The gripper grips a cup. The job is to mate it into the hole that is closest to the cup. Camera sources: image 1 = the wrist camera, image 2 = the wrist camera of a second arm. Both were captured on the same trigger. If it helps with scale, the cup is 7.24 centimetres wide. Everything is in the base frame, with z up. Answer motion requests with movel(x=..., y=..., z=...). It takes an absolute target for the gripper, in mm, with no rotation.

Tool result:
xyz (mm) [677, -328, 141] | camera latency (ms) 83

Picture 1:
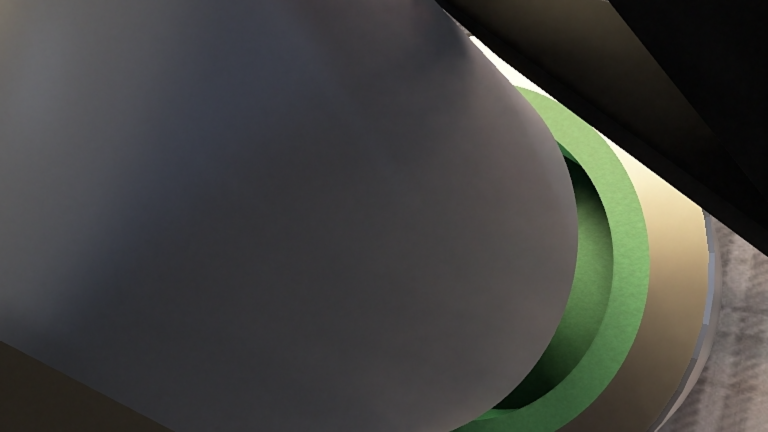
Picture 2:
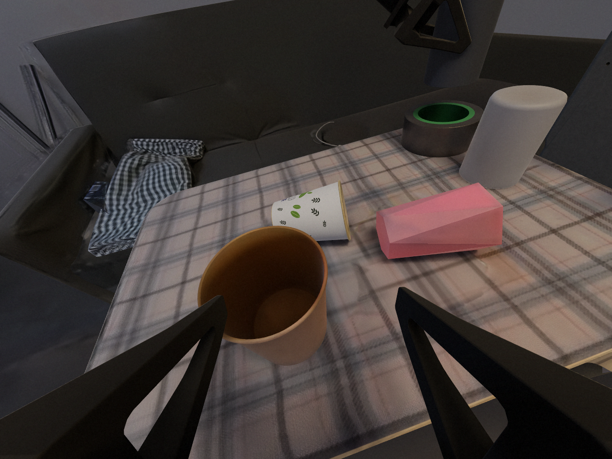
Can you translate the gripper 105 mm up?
movel(x=677, y=-328, z=246)
